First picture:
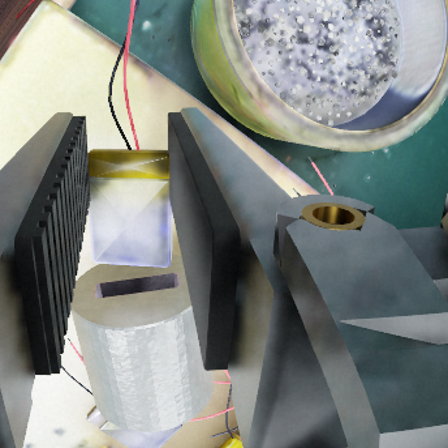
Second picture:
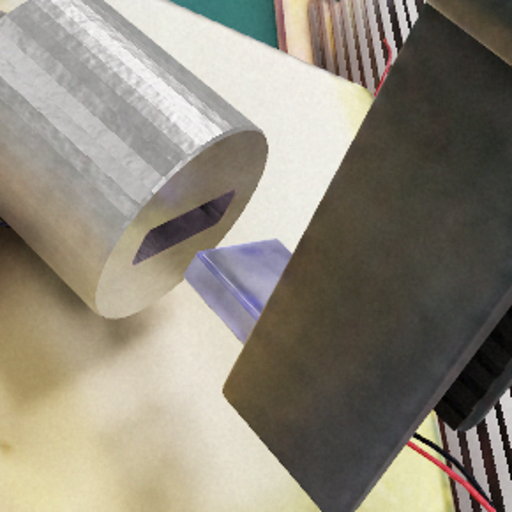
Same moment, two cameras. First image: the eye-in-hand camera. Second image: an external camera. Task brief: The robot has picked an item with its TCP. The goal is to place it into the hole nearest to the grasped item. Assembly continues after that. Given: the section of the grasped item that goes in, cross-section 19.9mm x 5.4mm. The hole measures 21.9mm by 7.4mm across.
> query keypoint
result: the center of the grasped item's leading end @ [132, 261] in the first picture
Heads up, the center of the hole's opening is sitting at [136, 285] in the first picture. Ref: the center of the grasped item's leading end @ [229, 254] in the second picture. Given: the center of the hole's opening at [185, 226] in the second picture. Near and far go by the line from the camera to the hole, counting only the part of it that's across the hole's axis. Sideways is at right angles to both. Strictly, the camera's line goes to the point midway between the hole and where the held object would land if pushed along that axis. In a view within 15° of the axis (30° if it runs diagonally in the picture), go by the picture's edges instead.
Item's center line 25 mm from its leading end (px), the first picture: [129, 167]
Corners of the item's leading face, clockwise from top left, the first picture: [96, 254], [172, 258], [170, 269], [91, 264]
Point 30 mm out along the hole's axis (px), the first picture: [118, 179]
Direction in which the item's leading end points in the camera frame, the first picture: [0.04, 0.94, 0.34]
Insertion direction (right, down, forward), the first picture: [0.16, 0.93, 0.33]
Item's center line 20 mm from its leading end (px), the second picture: [323, 354]
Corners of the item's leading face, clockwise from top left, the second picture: [196, 248], [276, 234], [259, 260], [177, 276]
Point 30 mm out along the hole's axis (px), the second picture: [337, 364]
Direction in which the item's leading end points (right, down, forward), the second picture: [-0.61, -0.60, 0.51]
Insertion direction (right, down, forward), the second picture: [-0.70, -0.58, 0.42]
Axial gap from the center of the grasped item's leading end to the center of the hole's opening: 8.2 mm
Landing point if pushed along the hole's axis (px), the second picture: [190, 218]
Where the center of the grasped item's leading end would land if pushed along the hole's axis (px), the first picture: [136, 288]

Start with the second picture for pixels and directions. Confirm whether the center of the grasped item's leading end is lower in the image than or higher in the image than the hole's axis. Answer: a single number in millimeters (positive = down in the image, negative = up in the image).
-1.2

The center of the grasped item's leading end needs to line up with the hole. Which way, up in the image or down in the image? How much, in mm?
Down, 1.2 mm

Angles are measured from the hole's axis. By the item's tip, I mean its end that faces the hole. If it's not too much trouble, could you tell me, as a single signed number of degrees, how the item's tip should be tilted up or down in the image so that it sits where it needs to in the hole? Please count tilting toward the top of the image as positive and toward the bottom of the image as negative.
-4°

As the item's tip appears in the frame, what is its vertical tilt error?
Tip tilted up

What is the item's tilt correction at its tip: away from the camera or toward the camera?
The tip needs 6° toward the camera.

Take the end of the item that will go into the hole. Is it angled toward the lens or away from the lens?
Away from the lens

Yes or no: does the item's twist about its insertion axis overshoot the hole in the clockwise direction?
Yes

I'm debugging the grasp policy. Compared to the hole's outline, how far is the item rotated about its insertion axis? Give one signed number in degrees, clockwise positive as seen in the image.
11°
